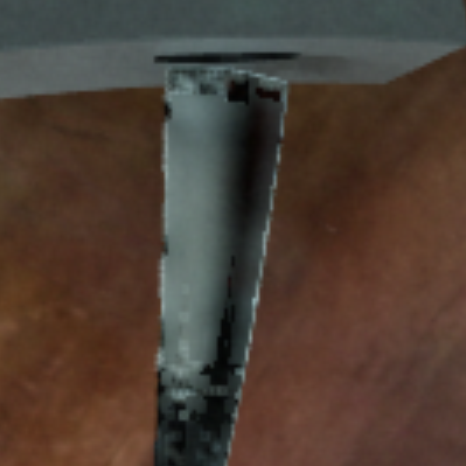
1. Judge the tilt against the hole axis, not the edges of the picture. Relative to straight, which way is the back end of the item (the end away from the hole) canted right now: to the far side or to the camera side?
Far side
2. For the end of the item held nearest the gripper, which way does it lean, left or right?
left
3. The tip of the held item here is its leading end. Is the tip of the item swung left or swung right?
It's swung right.
